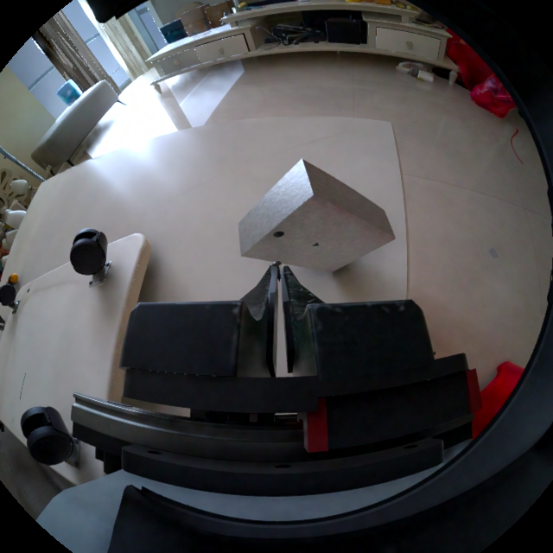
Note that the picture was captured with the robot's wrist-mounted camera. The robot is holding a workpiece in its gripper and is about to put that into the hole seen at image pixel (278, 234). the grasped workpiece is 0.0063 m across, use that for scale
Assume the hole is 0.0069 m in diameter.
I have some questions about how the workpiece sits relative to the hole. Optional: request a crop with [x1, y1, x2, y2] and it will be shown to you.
[230, 210, 330, 310]
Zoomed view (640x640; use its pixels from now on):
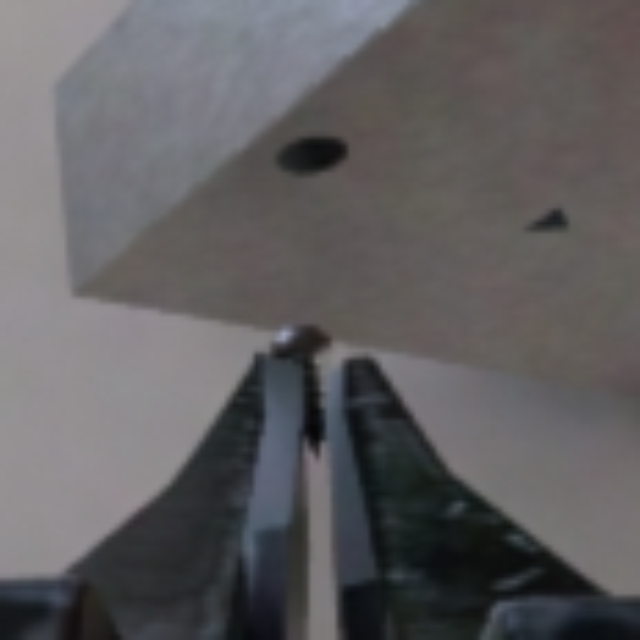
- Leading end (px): (297, 330)
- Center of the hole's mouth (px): (311, 155)
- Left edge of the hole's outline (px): (275, 161)
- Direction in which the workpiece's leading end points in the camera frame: [-0.16, -0.98, 0.14]
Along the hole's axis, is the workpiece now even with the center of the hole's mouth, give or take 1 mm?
No
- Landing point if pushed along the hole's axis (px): (279, 219)
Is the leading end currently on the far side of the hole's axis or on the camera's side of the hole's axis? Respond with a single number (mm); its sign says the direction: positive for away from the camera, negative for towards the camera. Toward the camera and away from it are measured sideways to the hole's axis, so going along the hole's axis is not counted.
+11.5
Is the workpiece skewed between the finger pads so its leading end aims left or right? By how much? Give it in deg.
Left, 8°
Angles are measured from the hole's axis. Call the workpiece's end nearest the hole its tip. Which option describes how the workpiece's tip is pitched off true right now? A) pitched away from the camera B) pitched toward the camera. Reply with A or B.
B
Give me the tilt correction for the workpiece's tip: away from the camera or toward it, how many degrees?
Away from the camera, 12°
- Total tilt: 12°
